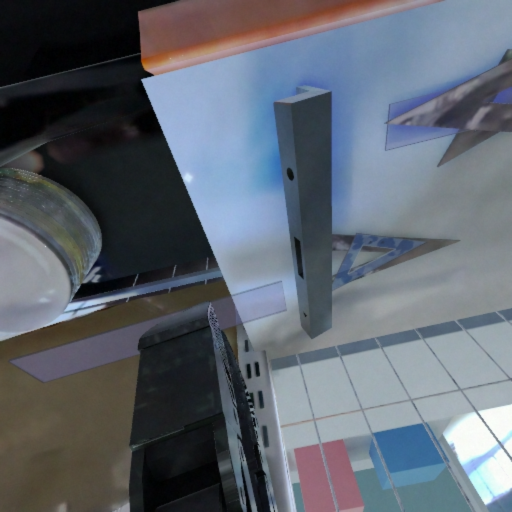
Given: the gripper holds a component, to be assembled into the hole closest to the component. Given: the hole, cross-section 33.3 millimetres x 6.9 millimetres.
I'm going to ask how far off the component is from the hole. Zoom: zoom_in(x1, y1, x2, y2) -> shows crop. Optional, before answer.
zoom_in(180, 160, 360, 340)
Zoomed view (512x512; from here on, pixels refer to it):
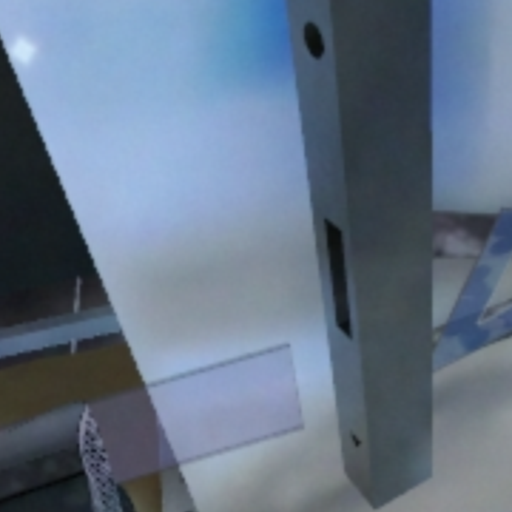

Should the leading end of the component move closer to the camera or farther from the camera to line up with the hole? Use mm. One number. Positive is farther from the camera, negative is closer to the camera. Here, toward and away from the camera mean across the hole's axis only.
2.3

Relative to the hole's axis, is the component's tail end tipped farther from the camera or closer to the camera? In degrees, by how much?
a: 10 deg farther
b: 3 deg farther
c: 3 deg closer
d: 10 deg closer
a

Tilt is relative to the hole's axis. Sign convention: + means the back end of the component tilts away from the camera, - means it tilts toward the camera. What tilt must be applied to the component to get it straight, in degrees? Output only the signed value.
-10

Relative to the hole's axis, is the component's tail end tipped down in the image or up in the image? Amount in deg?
10 deg up

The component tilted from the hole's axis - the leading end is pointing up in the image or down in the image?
down

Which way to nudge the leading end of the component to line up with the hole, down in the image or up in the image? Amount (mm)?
17.0 mm up

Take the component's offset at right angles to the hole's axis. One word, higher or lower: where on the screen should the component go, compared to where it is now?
higher
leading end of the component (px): [296, 388]
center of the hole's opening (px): [338, 281]
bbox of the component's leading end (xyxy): [288, 341, 304, 429]
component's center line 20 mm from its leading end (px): [209, 413]
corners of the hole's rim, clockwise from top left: [324, 216], [341, 230], [352, 341], [336, 325]
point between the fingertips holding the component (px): [66, 447]
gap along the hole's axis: 21.4 mm
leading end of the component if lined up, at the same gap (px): [259, 320]
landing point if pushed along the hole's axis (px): [377, 346]
